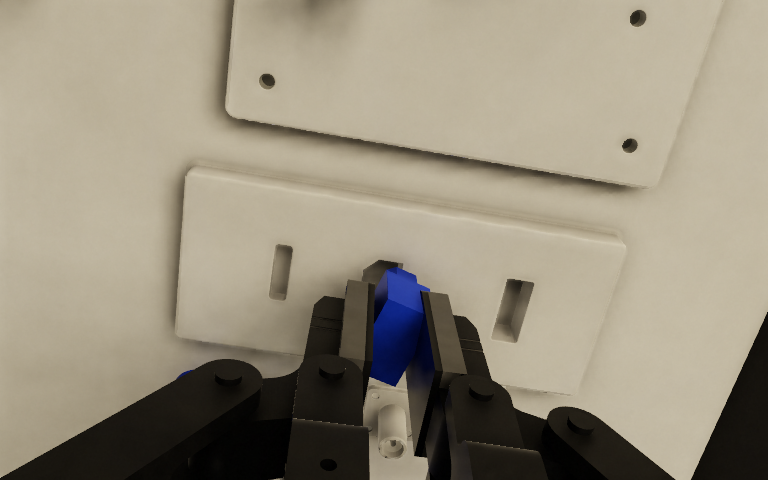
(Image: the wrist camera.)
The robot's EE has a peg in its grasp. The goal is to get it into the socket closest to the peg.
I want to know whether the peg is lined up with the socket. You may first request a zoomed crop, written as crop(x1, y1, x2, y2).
crop(330, 220, 470, 360)
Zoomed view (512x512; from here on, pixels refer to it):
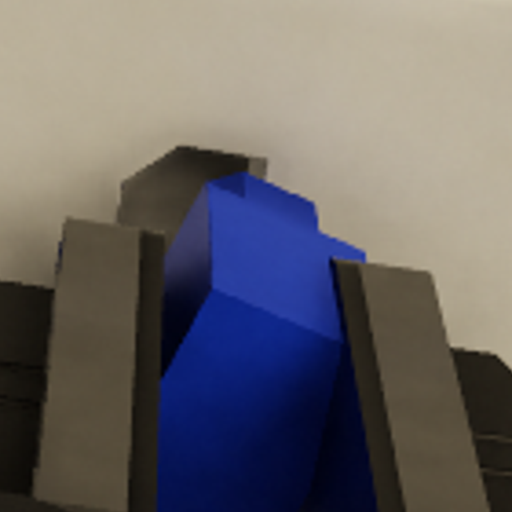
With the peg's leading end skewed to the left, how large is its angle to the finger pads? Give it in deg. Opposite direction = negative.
0
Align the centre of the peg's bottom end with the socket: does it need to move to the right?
no
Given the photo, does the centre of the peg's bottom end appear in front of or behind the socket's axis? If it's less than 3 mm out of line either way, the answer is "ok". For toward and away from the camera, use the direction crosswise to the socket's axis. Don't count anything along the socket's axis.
ok
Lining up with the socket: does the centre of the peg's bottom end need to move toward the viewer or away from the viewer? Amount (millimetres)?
0 mm
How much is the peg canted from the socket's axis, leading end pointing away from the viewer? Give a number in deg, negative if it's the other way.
1
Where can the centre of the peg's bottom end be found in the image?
(216, 273)
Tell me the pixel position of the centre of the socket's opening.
(176, 261)
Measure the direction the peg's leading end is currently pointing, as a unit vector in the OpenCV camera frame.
[-0.02, -0.39, 0.92]
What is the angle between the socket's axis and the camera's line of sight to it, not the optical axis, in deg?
28°
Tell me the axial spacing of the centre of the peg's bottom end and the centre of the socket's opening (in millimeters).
1 mm
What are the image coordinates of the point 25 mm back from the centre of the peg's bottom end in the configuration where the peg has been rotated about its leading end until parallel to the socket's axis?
(221, 455)
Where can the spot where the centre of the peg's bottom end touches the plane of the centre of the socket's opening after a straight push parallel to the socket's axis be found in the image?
(216, 266)
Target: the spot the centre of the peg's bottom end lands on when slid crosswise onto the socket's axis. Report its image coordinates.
(176, 267)
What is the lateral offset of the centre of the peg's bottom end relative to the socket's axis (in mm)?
3 mm
